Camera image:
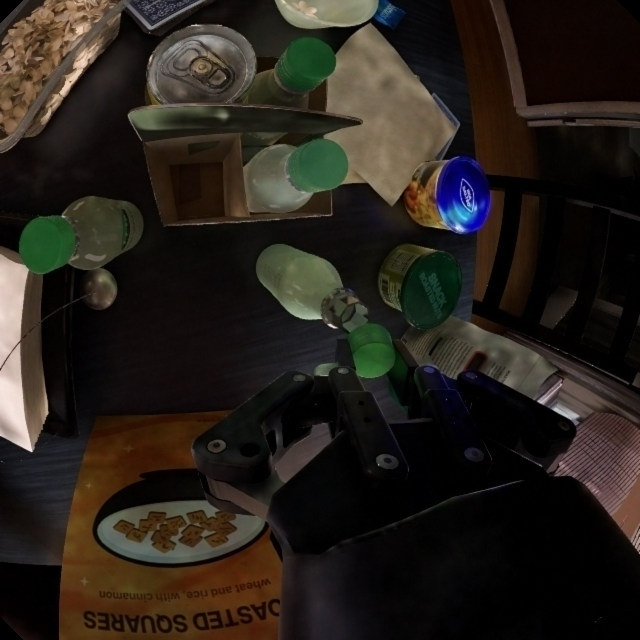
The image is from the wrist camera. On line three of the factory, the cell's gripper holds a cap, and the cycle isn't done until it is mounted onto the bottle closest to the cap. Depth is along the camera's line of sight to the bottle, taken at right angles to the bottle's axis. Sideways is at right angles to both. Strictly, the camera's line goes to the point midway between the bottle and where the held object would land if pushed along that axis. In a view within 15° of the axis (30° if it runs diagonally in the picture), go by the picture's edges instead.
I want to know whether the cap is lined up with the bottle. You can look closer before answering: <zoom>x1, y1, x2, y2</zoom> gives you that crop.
<zoom>290, 270, 420, 400</zoom>
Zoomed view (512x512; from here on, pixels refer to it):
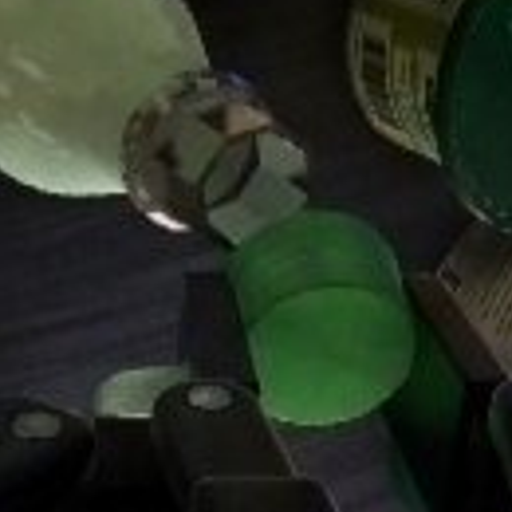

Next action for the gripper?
Swing the cap's back end 21 deg up in the image and 10 deg away from the camera, pivoting on its leading end. Move the cap 6.1 mm up in the image and 12.5 mm toward the camera. Then push it straight on.

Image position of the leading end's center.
[306, 279]

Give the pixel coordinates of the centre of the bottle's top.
[257, 191]

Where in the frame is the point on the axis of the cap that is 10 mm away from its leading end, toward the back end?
[317, 321]

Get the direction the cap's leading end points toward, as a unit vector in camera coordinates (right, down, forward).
[-0.03, -0.53, 0.85]

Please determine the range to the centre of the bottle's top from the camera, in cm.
16.8 cm

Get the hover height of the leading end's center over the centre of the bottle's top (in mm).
5.3 mm

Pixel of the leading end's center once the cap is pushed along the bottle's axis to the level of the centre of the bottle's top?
[287, 265]

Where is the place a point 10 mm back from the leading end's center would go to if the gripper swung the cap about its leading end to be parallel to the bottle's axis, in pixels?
[343, 307]
